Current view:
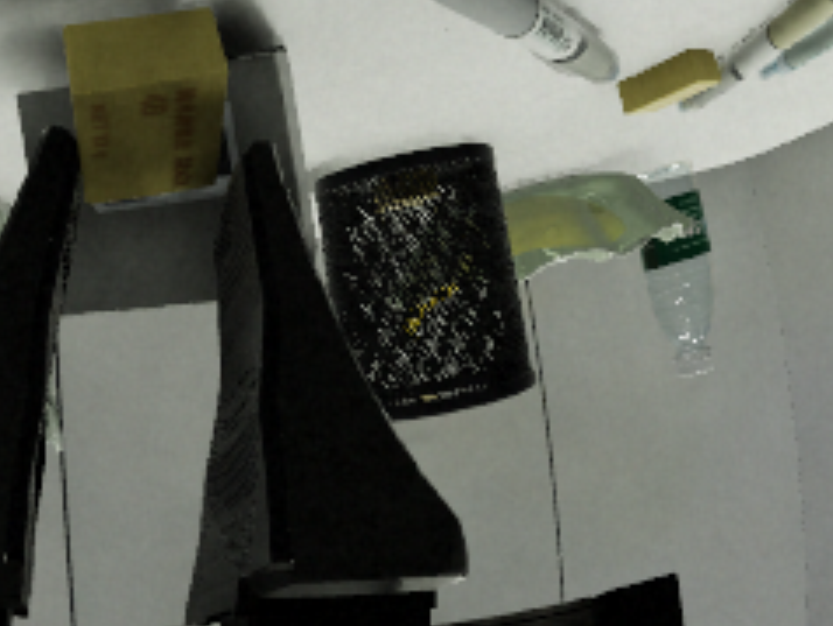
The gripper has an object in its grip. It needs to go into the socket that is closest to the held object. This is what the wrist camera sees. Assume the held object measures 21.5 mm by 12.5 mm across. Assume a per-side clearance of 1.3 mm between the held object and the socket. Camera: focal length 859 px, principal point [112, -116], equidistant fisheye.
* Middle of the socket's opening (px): [160, 157]
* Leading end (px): [145, 165]
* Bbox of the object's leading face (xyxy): [76, 125, 217, 207]
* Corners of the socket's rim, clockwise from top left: [89, 125], [221, 105], [234, 189], [102, 206]
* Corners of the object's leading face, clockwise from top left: [76, 143], [201, 125], [217, 187], [86, 207]
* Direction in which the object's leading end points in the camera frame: [0.03, 0.75, 0.66]
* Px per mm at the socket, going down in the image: 5.5
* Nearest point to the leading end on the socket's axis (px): [149, 164]
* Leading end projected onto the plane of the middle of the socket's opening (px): [157, 158]

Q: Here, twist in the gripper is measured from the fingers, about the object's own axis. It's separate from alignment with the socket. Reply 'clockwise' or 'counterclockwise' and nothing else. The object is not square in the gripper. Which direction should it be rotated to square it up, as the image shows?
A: clockwise

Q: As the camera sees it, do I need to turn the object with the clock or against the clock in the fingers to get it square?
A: with

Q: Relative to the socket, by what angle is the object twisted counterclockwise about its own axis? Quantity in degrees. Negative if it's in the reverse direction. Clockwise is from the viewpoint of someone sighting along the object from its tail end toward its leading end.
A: 5

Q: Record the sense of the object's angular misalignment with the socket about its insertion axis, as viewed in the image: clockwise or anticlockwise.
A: anticlockwise

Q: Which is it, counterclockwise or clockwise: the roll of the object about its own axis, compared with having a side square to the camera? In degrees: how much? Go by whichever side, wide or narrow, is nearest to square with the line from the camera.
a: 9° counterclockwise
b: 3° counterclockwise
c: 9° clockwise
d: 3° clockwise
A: a

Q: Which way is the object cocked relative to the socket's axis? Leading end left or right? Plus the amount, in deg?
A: Left, 9°

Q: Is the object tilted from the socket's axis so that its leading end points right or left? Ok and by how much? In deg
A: Left, 9°

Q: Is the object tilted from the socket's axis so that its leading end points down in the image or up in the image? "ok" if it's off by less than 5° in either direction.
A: Down

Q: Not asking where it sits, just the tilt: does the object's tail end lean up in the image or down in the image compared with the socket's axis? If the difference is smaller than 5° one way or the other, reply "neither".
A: Up

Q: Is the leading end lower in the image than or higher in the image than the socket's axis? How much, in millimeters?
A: 0 mm
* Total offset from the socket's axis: 1 mm
